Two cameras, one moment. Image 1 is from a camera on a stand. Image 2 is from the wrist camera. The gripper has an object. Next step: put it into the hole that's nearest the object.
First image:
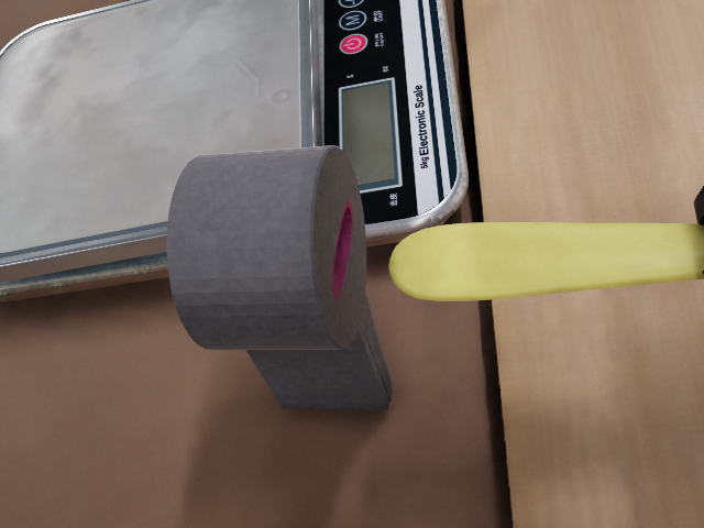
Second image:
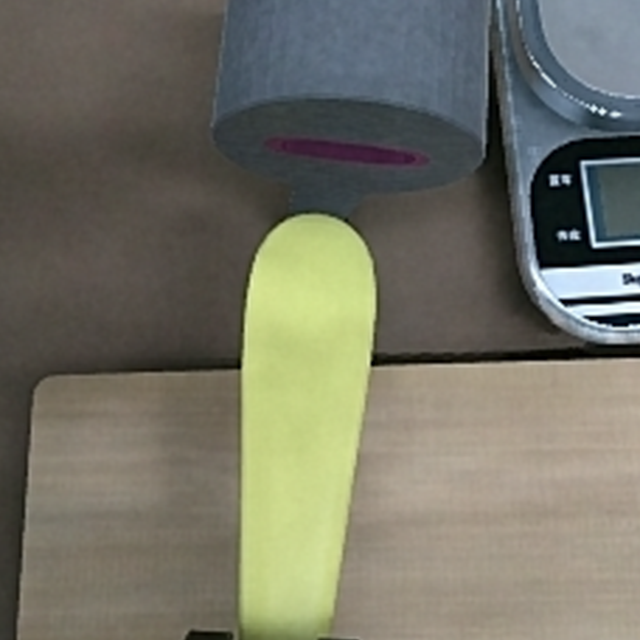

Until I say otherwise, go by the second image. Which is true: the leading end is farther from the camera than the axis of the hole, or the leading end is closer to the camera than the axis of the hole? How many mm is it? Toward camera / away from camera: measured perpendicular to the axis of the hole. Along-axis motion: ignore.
Farther, 1.6 mm
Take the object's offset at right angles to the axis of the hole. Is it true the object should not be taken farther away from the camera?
Yes
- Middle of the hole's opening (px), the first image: (343, 247)
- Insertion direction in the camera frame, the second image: [0.07, -0.96, 0.28]
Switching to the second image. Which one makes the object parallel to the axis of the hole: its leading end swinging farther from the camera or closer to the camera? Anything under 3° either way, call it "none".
none
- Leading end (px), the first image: (389, 263)
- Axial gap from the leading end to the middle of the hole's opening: 12.1 mm
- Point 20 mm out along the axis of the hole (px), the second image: (340, 256)
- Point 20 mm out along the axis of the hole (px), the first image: (421, 244)
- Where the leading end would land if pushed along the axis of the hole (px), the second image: (324, 153)
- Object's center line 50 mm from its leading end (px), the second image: (293, 496)
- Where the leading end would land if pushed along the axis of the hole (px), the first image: (342, 265)
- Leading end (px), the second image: (319, 214)
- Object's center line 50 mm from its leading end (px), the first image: (600, 256)
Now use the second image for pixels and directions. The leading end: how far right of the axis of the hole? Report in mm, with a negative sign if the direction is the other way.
-4.4
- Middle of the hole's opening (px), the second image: (348, 152)
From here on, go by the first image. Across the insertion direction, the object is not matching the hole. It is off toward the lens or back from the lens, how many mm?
Toward the lens, 1.3 mm.
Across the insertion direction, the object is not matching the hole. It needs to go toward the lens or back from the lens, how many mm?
Back from the lens, 1.3 mm.
